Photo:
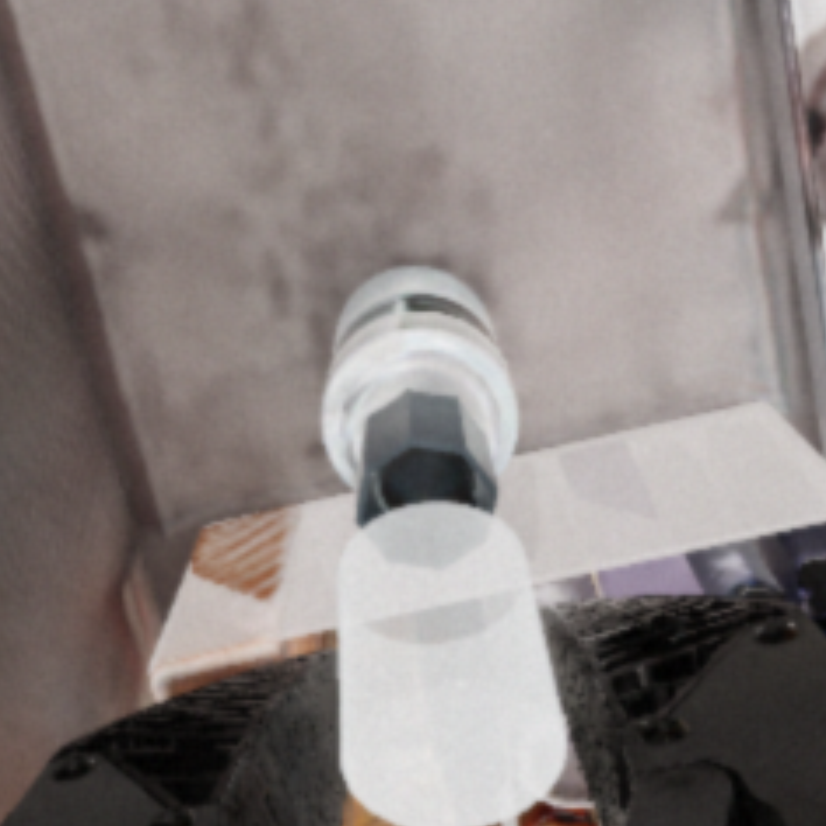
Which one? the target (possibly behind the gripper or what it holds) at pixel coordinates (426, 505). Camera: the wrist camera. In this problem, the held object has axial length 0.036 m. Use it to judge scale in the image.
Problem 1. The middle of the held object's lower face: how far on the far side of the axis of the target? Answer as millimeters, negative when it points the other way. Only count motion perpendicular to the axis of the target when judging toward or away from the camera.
5

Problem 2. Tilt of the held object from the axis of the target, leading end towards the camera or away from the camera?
towards
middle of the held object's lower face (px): [432, 576]
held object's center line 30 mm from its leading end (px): [450, 728]
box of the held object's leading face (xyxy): [337, 502, 527, 643]
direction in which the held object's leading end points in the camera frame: [-0.05, -0.48, 0.87]
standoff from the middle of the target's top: 17 mm
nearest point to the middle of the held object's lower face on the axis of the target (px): [429, 551]
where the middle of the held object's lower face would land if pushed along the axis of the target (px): [428, 528]
